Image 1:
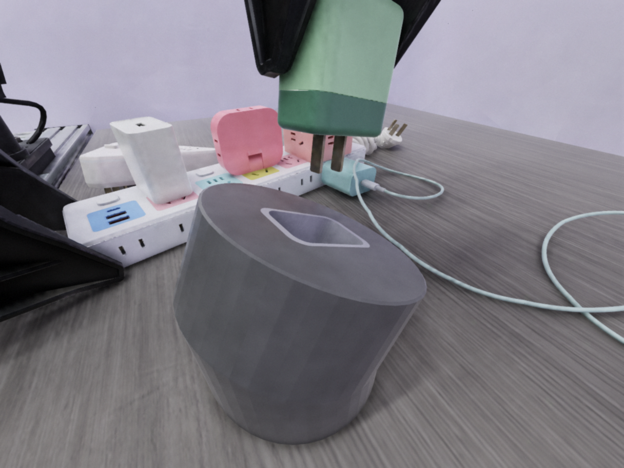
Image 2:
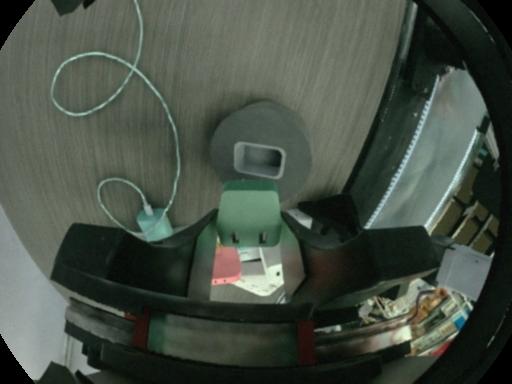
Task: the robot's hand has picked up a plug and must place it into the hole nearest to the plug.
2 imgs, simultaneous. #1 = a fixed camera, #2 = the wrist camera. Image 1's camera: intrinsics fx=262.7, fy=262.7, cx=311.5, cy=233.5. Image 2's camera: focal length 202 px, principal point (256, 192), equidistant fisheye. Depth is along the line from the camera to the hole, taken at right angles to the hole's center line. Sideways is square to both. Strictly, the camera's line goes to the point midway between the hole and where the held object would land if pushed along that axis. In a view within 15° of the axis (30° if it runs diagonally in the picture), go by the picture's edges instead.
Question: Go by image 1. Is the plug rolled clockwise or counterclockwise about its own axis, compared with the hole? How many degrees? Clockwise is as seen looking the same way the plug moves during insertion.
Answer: counterclockwise, 3°
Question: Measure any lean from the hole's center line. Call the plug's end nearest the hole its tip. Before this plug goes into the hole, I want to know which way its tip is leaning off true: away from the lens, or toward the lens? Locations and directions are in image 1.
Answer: Away from the lens
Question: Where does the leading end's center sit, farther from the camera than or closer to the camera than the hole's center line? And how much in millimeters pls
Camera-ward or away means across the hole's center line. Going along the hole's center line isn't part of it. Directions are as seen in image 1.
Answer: farther, 6.6 mm
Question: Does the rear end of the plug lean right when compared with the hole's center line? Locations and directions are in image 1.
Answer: no
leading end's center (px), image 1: (326, 171)
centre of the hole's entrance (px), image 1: (318, 228)
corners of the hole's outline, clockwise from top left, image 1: (263, 209), (330, 218), (368, 245), (300, 242)
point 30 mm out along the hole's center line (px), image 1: (346, 164)
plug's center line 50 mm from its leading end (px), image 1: (342, 34)
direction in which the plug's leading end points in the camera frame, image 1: [-0.10, 0.91, 0.41]
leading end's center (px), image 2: (250, 180)
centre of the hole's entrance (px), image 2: (258, 160)
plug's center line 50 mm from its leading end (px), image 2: (249, 224)
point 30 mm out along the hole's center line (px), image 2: (249, 174)
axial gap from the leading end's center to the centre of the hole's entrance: 23.4 mm
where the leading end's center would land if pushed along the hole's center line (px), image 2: (257, 169)
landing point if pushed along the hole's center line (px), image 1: (306, 218)
